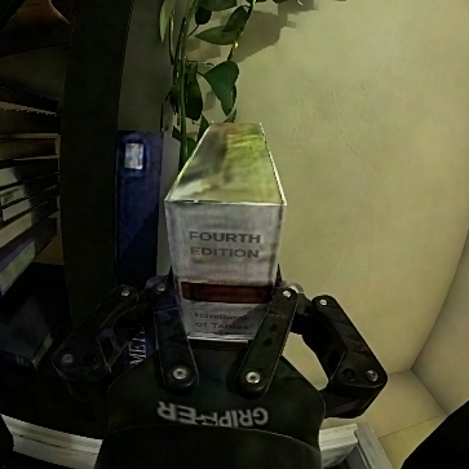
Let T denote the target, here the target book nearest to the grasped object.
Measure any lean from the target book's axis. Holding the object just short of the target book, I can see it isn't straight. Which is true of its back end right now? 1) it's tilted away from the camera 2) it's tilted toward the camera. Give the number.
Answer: 2
